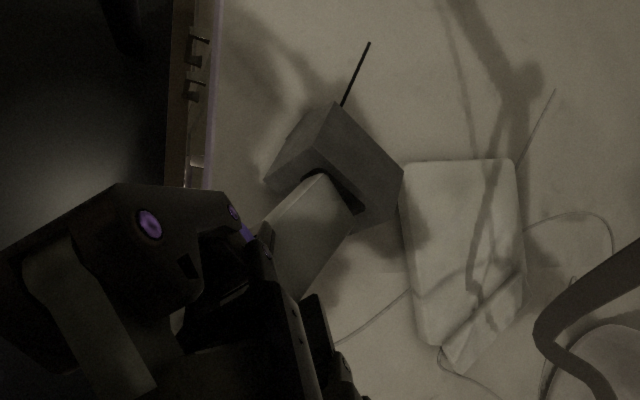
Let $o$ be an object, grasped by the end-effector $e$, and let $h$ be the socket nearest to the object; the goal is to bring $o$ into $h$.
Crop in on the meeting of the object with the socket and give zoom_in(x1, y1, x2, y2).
zoom_in(190, 90, 390, 290)
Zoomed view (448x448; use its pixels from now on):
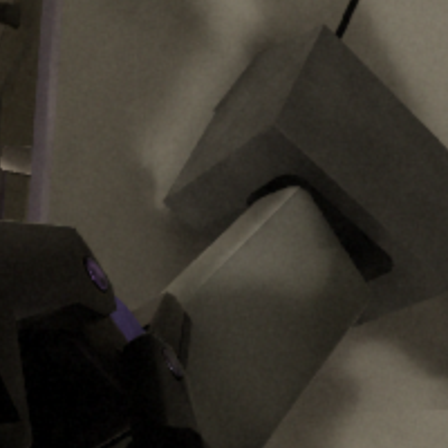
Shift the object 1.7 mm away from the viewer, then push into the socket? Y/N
No. Swing the object's rear end 14 degrees to the right and 6 degrees away from the viewer, pivoting on its leading end. Twist it 7 degrees anticlockwise, as seen from its rear end. Then make that move, and push it straight in.
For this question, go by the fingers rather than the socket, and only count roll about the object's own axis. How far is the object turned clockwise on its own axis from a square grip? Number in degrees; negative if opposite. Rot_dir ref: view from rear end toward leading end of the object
-2
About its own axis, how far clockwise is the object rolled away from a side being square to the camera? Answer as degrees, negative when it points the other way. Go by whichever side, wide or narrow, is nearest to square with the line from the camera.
23
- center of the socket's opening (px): [320, 233]
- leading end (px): [319, 244]
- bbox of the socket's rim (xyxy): [238, 167, 402, 291]
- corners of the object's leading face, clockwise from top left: [262, 197], [306, 180], [376, 292], [331, 302]
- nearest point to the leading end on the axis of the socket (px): [315, 247]
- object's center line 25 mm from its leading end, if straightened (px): [291, 315]
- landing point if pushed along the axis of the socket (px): [324, 231]
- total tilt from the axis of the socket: 15 degrees
